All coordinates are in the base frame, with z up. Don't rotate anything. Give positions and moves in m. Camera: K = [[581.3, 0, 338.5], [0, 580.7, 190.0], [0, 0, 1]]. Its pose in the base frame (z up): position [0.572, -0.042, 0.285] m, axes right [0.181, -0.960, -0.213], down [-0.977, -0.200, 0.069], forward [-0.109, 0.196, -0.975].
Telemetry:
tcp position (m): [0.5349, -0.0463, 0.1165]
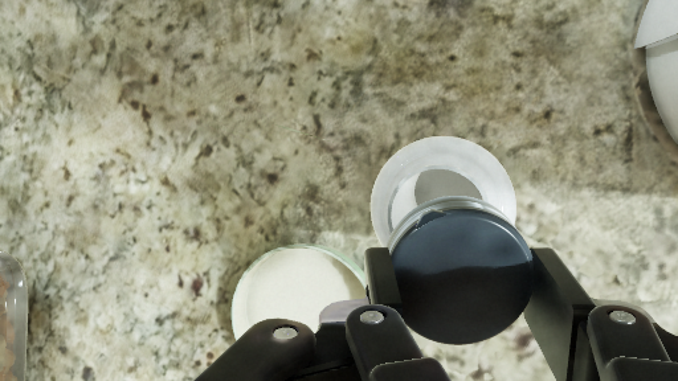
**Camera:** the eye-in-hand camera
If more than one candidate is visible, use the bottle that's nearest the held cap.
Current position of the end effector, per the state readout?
[0.5349, -0.0463, 0.1165]
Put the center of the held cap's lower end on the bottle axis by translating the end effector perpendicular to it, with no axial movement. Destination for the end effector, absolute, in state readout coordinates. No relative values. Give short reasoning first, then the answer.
Now at [0.5349, -0.0463, 0.1165]
Move by [0.0109, 0.0070, 0.0000]
x: 0.5349 + 0.0109 = 0.5458
y: -0.0463 + 0.0070 = -0.0393
z: 0.1165 + 0.0000 = 0.1165
So: [0.5458, -0.0393, 0.1165]
